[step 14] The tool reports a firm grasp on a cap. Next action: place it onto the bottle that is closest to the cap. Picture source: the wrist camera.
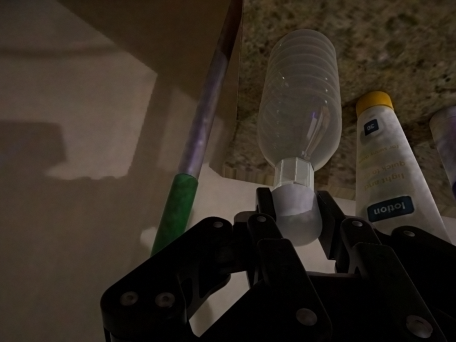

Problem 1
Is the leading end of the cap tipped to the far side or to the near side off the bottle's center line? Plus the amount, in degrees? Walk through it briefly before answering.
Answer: Leading end at (291, 202)
20 mm back along its center line: (295, 229)
If it were straight, that would be at (288, 233)
The difference has a component of 3.3 px to the near side
At about 1.01 px/mm, that's 3.3 / 1.01 = 3.3 mm
Its tail end leans asin(3.3 / 20) = 9° that way, so its leading end points to the far side
Answer: Far side, 9°
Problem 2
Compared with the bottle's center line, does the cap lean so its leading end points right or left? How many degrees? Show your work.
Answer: Leading end at (291, 202)
20 mm back along its center line: (295, 229)
If it were straight, that would be at (288, 233)
The difference has a component of 6.6 px right
At about 1.97 px/mm, that's 6.6 / 1.97 = 3.4 mm
Its tail end leans asin(3.4 / 20) = 10° that way, so its leading end points left
Answer: Left, 10°
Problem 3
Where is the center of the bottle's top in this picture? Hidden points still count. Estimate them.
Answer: (292, 192)
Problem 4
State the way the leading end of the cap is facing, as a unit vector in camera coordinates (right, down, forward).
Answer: [0.05, -0.62, 0.79]
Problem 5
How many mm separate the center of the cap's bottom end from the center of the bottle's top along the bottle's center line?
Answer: 6.5 mm
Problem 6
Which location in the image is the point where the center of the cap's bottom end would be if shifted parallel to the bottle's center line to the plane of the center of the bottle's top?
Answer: (291, 193)
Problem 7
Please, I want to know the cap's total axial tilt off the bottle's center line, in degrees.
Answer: 14°
